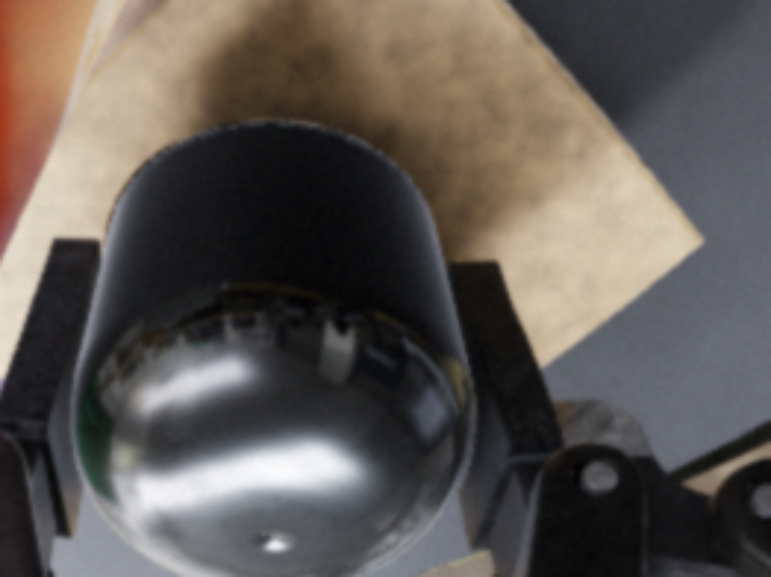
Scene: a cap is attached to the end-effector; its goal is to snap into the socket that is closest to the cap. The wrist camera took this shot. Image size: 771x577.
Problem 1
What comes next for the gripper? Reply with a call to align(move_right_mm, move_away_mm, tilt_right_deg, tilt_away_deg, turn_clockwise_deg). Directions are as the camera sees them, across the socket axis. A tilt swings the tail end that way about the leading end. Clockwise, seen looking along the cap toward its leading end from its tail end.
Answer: align(-0.8, 3.9, 1, -1, 0)
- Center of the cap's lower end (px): (272, 265)
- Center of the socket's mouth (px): (267, 265)
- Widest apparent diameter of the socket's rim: 327 px
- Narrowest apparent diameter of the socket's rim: 262 px
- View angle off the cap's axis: 38°
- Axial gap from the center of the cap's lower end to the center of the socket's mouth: 0.0053 m
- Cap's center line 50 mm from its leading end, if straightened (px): (278, 519)
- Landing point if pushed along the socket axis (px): (272, 246)
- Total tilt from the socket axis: 2°
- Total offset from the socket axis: 0.0040 m
